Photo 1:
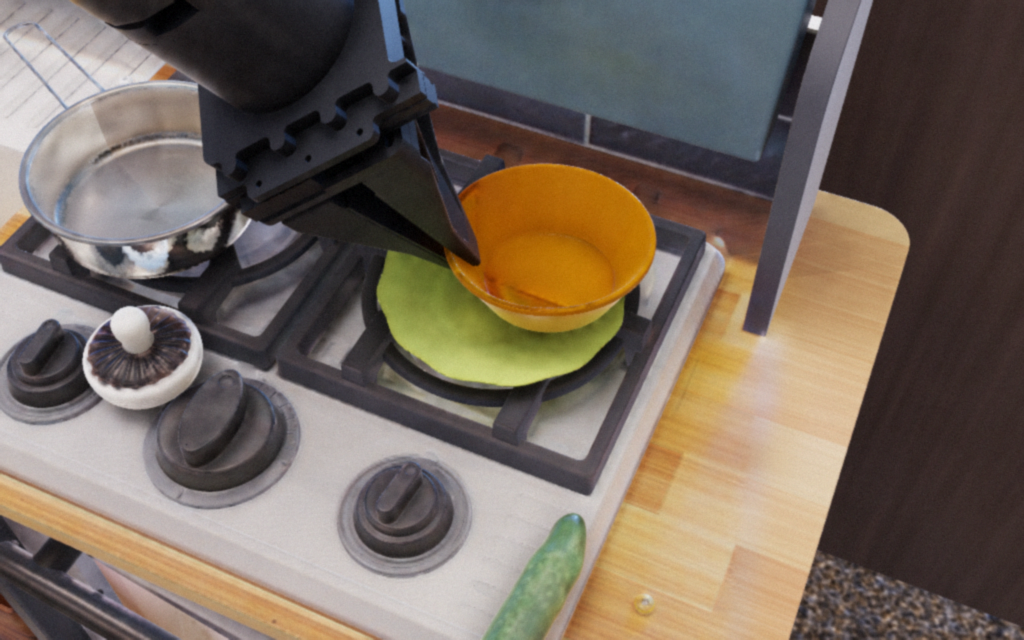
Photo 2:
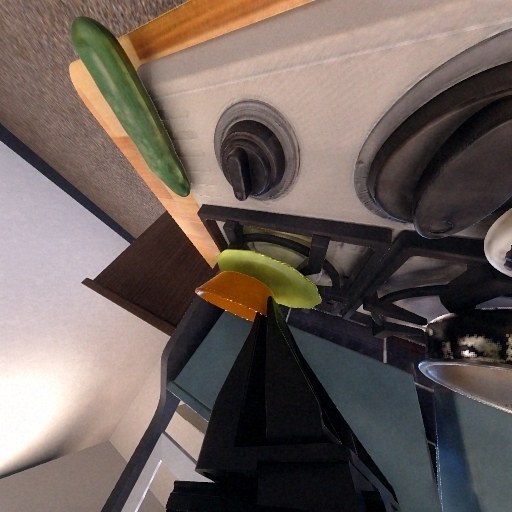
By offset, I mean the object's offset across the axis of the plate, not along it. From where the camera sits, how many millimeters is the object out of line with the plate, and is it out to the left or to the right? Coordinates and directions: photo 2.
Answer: 15.2 mm, to the left

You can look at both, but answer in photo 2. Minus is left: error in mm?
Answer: -15.2 mm

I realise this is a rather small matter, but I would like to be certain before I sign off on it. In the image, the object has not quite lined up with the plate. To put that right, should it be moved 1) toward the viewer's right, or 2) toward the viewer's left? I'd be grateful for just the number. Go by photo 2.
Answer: 1

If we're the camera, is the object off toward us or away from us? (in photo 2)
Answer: away from us

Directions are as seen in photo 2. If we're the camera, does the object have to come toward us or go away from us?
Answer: toward us

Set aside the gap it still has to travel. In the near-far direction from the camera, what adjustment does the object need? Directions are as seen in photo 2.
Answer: Move it nearer the camera.

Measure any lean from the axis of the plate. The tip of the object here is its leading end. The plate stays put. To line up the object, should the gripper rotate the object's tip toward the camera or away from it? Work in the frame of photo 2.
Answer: Rotate the tip 3° away from the camera.

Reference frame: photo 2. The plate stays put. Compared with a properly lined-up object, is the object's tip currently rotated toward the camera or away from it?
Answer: The tip is rotated 3° toward the camera.

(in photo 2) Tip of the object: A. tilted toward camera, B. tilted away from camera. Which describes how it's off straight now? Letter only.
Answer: A

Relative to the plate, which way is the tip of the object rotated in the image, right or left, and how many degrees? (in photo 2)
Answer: Left, 4 degrees
